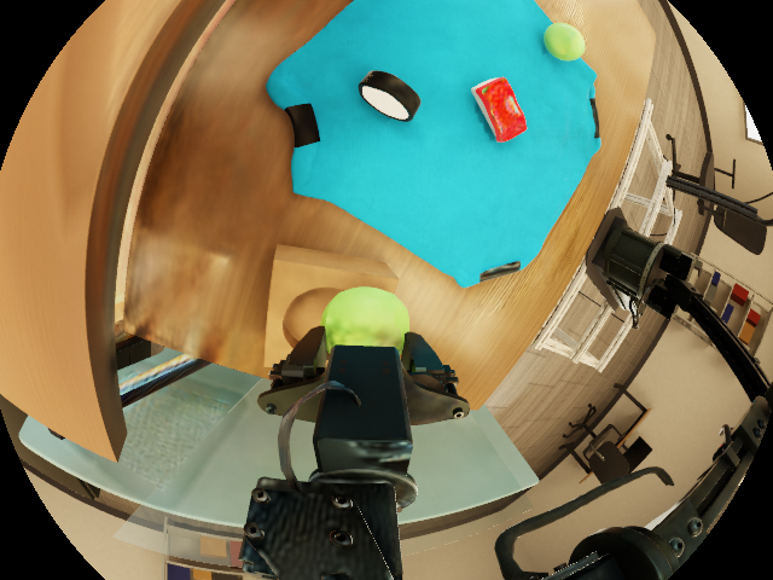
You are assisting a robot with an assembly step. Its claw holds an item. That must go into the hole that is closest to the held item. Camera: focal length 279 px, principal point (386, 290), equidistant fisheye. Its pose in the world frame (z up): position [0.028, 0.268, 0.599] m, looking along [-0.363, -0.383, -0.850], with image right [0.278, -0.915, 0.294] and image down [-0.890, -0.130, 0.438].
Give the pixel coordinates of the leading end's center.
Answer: (365, 327)
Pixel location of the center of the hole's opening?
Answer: (325, 327)
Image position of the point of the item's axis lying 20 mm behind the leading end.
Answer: (365, 344)
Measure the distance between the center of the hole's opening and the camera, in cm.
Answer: 20.9 cm
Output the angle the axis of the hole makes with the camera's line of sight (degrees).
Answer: 34°
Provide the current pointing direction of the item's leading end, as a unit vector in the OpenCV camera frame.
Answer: [-0.06, -0.45, 0.89]
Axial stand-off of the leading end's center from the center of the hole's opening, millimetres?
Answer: 15.1 mm
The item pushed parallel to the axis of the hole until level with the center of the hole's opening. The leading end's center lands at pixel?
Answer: (361, 315)
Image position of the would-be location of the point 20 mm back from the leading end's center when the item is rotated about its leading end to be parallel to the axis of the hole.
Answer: (373, 343)
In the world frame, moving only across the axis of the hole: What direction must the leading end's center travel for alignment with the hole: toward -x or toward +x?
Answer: -x
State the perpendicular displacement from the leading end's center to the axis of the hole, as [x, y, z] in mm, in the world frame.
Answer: [-12.7, 24.8, 0.0]
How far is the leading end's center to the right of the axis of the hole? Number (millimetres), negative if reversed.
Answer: 27.8
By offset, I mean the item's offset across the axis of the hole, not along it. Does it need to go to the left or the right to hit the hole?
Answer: left
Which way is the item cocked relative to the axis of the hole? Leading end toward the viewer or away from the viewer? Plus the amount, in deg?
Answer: away, 3°
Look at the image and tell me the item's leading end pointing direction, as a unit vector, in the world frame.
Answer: [0.06, -0.23, -0.97]
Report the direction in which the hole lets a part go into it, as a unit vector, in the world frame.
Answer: [0.00, 0.00, -1.00]
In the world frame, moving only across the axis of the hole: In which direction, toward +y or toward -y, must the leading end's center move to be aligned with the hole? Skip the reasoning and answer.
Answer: +y
